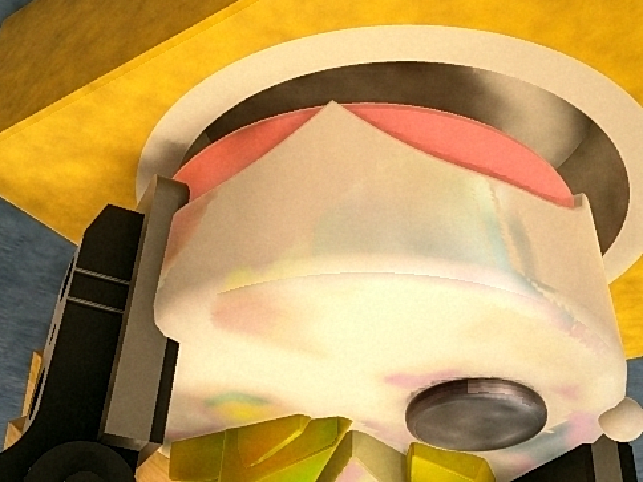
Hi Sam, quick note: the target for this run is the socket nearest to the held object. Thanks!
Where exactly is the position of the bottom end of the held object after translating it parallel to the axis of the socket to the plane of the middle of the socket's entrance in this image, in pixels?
(362, 230)
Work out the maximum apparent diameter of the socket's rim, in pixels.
456
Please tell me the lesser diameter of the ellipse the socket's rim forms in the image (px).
268
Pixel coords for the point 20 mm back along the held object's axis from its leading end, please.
(363, 359)
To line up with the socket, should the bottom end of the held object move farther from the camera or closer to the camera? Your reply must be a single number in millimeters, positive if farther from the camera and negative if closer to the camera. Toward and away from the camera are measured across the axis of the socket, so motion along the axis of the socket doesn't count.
-1.6
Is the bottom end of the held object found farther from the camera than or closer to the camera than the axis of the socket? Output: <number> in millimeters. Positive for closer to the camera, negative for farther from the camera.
-1.6
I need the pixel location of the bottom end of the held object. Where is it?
(362, 249)
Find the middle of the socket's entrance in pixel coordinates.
(394, 224)
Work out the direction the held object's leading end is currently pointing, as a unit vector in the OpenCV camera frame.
[0.03, -0.79, 0.61]
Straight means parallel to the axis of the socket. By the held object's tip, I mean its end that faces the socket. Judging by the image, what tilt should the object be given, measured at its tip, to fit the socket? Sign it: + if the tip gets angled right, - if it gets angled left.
2°
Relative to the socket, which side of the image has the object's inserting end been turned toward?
Left
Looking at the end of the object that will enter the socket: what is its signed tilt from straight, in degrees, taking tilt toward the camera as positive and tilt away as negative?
-3°
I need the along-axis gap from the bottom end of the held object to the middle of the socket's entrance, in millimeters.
3.7
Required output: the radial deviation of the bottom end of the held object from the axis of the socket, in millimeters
5.5
